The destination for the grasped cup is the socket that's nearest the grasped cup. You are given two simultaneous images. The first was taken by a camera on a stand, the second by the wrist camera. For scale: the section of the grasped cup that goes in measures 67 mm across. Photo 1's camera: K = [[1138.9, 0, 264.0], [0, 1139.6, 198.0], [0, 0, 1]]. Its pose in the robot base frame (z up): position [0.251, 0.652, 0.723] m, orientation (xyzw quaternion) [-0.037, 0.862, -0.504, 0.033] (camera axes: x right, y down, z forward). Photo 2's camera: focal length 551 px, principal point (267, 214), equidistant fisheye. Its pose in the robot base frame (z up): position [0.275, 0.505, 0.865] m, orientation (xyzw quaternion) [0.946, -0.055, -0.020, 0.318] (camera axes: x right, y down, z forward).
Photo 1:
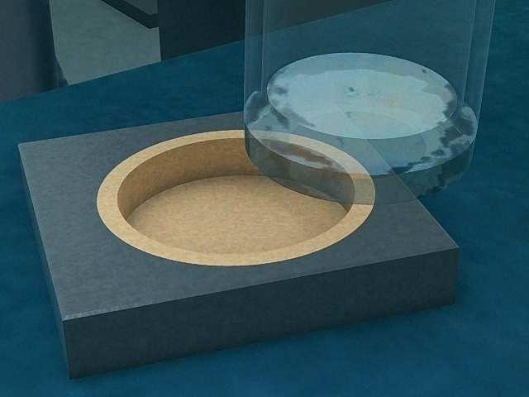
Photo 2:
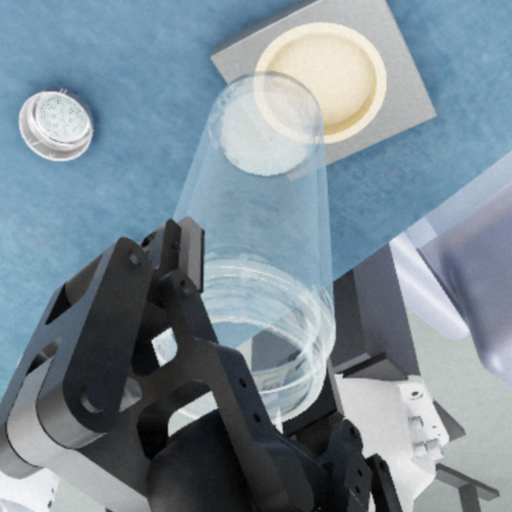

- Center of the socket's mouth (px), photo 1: (236, 190)
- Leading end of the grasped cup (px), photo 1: (357, 145)
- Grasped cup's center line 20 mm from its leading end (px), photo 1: (362, 83)
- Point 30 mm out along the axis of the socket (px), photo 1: (232, 94)
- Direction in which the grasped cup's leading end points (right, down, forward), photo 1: [-0.02, 0.85, 0.53]
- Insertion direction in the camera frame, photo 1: [0.02, 0.87, 0.49]
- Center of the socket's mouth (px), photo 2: (320, 86)
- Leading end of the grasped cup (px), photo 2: (266, 122)
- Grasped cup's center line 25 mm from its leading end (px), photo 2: (264, 141)
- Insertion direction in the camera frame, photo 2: [0.00, -0.60, 0.80]
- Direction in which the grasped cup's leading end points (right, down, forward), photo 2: [0.05, -0.57, 0.82]
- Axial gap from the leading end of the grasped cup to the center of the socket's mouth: 7 mm
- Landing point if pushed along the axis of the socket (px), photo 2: (266, 116)
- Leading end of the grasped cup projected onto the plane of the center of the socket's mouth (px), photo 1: (357, 166)
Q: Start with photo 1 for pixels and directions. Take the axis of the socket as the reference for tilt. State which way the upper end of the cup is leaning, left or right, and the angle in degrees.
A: Right, 3 degrees
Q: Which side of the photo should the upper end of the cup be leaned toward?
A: The left.
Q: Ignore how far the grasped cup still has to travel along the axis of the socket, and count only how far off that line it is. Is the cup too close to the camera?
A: No.
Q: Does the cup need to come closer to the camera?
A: Yes.
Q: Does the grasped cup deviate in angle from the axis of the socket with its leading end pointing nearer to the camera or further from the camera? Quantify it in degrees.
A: 3° further
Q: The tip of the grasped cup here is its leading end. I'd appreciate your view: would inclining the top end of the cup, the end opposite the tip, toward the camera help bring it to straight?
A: No
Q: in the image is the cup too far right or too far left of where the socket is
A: too far right
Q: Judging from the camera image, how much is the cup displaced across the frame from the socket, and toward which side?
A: 35 mm toward the right
